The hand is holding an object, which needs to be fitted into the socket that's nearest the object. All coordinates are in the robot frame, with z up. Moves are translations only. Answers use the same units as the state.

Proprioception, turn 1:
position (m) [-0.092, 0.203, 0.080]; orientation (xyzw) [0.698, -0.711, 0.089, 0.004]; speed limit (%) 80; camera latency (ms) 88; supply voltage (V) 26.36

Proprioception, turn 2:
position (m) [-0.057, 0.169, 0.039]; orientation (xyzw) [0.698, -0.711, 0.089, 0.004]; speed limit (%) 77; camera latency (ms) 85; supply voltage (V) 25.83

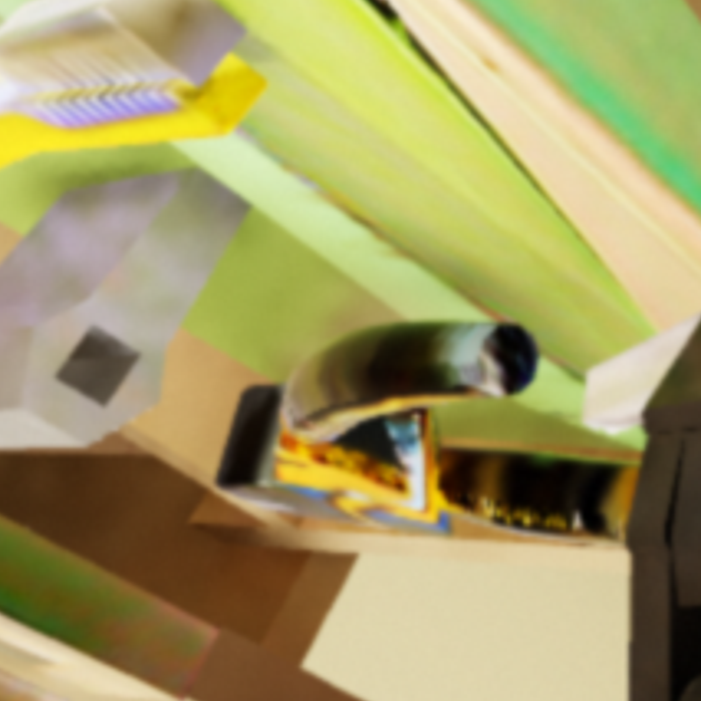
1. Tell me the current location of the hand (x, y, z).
[-0.057, 0.169, 0.039]
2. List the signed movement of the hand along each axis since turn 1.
[0.035, -0.034, -0.041]
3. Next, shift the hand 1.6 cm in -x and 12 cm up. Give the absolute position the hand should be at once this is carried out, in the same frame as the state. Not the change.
[-0.073, 0.169, 0.159]
